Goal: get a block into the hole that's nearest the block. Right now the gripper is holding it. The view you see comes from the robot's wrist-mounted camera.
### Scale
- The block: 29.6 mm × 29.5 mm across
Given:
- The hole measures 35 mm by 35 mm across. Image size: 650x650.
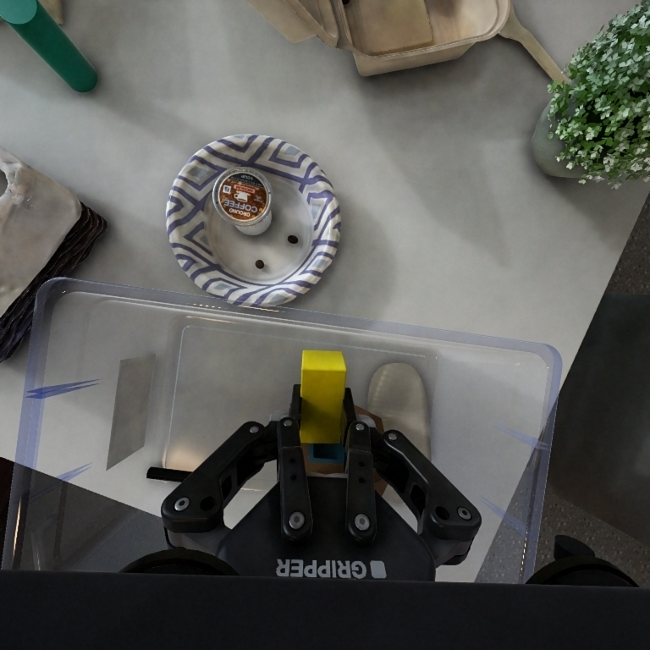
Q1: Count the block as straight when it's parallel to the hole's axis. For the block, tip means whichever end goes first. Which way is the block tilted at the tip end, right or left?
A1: Right
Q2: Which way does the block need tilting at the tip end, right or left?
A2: Left
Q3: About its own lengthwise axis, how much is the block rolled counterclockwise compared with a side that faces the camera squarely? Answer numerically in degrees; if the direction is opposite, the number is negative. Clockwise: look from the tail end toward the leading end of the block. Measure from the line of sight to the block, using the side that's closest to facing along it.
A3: 4
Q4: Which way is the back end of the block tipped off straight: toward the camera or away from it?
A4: The back end is tipped away from the camera.
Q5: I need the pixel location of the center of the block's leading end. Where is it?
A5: (318, 429)
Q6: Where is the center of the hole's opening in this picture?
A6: (335, 438)
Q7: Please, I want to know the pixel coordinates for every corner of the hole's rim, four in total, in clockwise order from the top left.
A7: (314, 418), (355, 421), (360, 461), (313, 457)
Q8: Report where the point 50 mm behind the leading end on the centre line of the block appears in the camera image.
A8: (322, 372)
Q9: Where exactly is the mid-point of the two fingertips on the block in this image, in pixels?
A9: (320, 396)
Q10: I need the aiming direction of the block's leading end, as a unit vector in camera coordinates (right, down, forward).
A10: [-0.06, 0.94, 0.33]
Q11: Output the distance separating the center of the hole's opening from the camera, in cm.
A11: 23.7 cm
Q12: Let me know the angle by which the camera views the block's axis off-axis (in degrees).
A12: 50 degrees
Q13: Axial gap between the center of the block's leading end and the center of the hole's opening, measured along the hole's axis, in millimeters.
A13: 7.7 mm
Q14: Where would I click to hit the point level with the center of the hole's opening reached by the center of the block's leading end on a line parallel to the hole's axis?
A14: (317, 436)
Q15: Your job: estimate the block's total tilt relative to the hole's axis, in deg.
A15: 14 degrees
